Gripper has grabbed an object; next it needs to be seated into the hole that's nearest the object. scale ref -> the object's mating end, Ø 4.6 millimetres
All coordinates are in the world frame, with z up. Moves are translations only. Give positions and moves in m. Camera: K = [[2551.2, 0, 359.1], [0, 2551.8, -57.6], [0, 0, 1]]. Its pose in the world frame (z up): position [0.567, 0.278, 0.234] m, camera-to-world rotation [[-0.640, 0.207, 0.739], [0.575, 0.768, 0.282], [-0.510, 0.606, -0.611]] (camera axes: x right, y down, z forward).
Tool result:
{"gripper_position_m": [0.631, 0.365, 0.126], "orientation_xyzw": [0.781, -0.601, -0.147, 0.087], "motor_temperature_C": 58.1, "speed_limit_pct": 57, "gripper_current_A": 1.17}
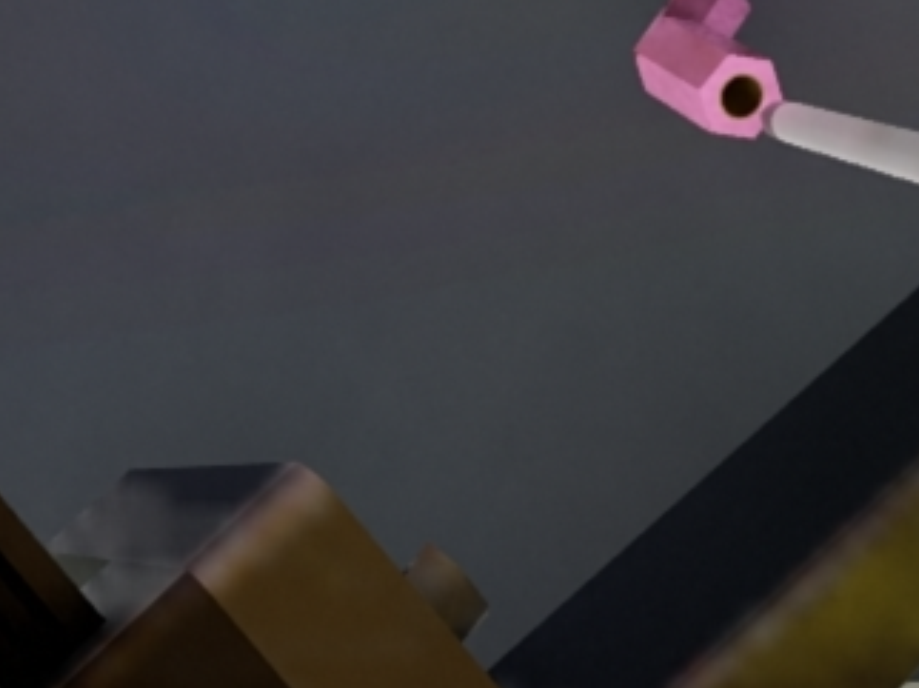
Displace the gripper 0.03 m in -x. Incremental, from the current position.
[-0.030, 0.000, 0.000]
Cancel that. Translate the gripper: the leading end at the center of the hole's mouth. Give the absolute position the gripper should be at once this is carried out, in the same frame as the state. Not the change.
[0.640, 0.366, 0.119]
